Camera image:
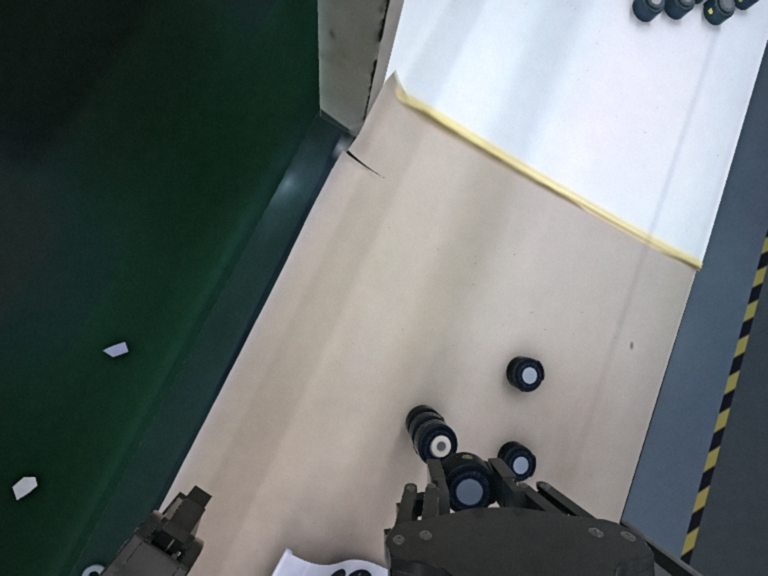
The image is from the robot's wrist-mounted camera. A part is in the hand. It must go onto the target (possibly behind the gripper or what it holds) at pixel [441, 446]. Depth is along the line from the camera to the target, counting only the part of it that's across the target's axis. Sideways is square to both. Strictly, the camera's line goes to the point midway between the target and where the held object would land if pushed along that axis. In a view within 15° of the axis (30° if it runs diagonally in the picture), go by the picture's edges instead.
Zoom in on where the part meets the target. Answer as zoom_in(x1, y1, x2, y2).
zoom_in(410, 400, 520, 510)
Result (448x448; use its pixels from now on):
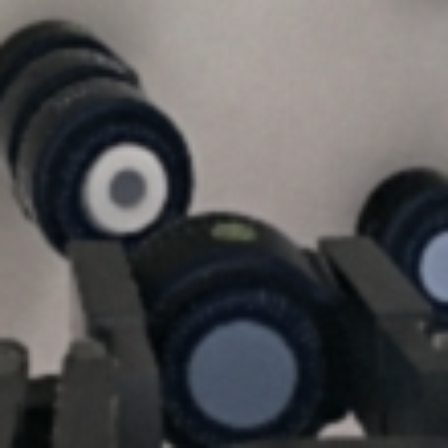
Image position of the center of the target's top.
(128, 190)
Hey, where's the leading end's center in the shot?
(225, 312)
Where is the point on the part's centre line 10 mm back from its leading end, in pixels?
(244, 362)
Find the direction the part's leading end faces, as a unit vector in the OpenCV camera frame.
[0.01, -0.03, 1.00]
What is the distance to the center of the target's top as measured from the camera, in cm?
23.6 cm
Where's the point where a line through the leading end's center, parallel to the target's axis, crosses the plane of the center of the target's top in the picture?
(128, 191)
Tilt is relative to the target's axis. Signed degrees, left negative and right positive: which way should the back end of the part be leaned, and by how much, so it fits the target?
+12°
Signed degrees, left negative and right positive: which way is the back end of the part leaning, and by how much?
-12°
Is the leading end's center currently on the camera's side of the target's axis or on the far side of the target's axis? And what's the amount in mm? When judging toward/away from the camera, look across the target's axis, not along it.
0.2 mm to the far side
